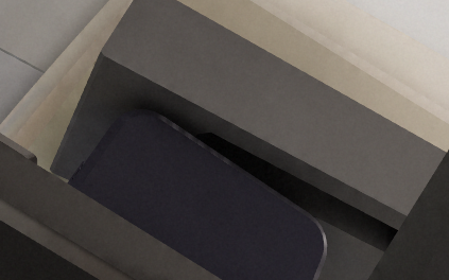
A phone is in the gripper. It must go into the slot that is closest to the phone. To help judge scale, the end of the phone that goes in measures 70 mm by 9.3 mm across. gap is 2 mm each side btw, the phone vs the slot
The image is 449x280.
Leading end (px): (234, 167)
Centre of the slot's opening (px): (304, 196)
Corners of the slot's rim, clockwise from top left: (202, 127), (420, 242), (393, 256), (185, 150)
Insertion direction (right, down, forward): [0.24, -0.71, 0.67]
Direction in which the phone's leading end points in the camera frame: [0.40, -0.74, 0.53]
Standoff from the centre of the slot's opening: 2.7 mm
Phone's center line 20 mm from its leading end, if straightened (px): (213, 227)
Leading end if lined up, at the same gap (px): (302, 204)
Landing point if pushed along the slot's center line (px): (236, 159)
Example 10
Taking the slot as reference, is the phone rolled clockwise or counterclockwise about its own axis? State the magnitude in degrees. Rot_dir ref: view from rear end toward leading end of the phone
Clockwise, 3 degrees
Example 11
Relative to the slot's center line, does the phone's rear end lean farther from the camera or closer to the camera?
Farther
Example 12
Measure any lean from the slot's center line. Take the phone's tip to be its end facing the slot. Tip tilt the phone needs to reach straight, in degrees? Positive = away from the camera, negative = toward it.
+9°
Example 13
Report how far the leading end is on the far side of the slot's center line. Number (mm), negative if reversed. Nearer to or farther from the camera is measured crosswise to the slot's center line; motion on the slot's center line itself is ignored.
-8.4
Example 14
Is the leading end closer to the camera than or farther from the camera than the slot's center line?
Closer
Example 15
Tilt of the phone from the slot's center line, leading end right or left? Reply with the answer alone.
Right
